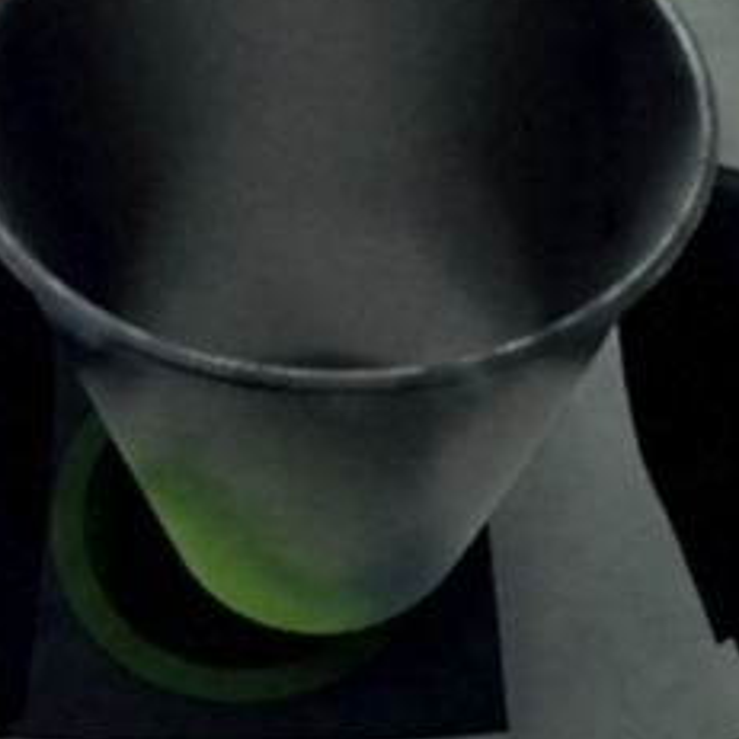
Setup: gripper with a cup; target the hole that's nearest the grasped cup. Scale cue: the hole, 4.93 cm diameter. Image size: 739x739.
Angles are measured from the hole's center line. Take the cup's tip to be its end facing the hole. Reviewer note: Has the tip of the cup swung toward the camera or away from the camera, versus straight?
The tip has swung 3.3° toward the camera.
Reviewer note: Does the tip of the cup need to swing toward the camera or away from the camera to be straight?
The tip needs to swing 3.3° away from the camera.
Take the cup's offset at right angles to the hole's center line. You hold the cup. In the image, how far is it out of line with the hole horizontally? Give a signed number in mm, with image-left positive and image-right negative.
-12 mm
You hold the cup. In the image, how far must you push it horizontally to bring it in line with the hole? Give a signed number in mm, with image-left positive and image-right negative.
+12 mm
